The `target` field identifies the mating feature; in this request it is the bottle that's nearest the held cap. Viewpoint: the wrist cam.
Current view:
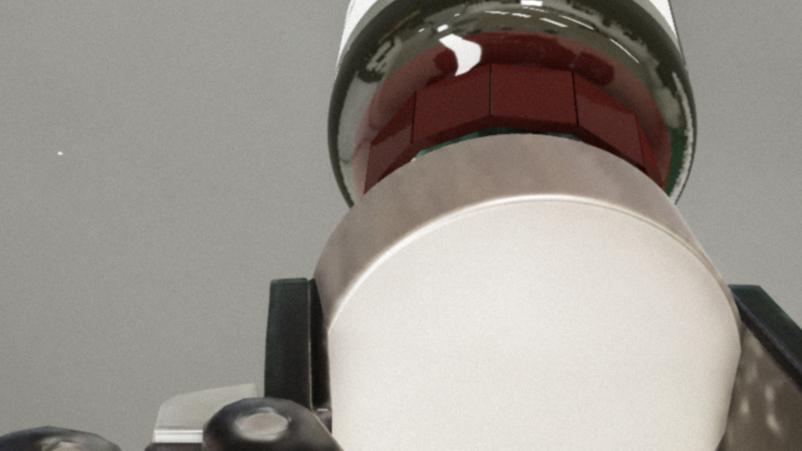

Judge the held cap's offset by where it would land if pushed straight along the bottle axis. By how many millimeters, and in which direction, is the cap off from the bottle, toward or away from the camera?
6 mm toward the camera

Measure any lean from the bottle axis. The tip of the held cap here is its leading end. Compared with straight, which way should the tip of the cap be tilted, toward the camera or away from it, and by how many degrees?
Toward the camera, 9°

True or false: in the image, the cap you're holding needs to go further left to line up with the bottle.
False

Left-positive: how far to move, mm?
-1 mm

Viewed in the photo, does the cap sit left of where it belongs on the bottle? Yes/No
Yes

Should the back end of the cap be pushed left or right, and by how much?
Left, 9°

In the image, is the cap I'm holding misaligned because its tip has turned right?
No

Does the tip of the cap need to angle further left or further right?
Further right
